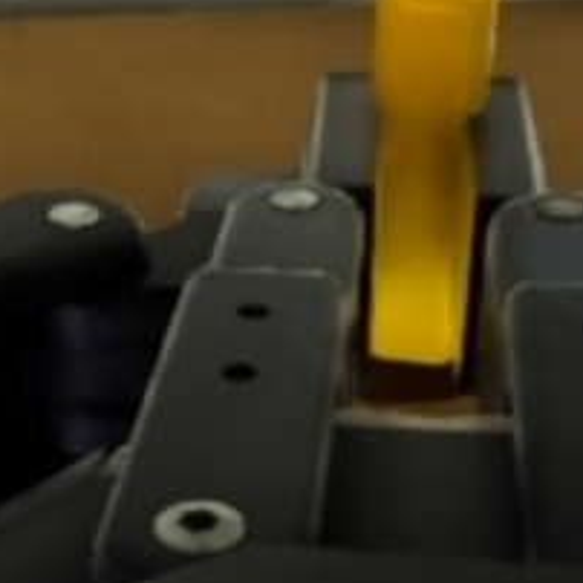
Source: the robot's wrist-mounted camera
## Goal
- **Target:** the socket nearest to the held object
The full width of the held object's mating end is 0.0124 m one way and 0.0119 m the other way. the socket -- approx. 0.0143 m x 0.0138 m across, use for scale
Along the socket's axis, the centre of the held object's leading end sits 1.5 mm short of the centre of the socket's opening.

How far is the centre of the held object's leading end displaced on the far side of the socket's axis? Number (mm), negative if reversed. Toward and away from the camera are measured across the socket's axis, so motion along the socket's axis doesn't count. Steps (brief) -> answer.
Leading end at (413, 337), socket at (408, 362)
Gap along the axis ≈ 1.5 mm
Pushed straight in, it lands at (413, 346)
Its miss has a component of 16.5 px to the far side
Scale that way ≈ 5.65 px/mm
Offset = 16.5 / 5.65 = 2.9 mm
=> 2.9
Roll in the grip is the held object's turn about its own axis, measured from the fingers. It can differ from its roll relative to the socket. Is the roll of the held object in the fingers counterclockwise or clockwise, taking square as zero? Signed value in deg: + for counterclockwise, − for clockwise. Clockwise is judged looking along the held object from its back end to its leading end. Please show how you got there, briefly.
Across its leading end, its midline runs from (369, 332) to (458, 342)
Square in the fingers, that would run from (368, 335) to (458, 339)
So it's rolled about 5° clockwise
=> -5
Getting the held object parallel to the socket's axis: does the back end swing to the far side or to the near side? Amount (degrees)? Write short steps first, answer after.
If it were straight, the held object would be seen about 47° from end-on
It's seen about 46° from end-on
Its back end leans 47 - 46 = 1° to the near side, so its leading end points to the far side
=> 1° to the far side
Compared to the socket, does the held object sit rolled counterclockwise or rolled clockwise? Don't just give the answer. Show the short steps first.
Across its leading end, its midline runs from (369, 332) to (458, 342)
Matched to the socket, that would run from (369, 339) to (458, 335)
So it's rolled about 13° clockwise
=> clockwise
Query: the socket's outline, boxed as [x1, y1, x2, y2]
[346, 322, 471, 405]
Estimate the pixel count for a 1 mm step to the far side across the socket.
5.7
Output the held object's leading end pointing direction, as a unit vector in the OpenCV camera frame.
[-0.02, 0.73, 0.68]
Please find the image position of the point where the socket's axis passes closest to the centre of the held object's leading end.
(408, 353)
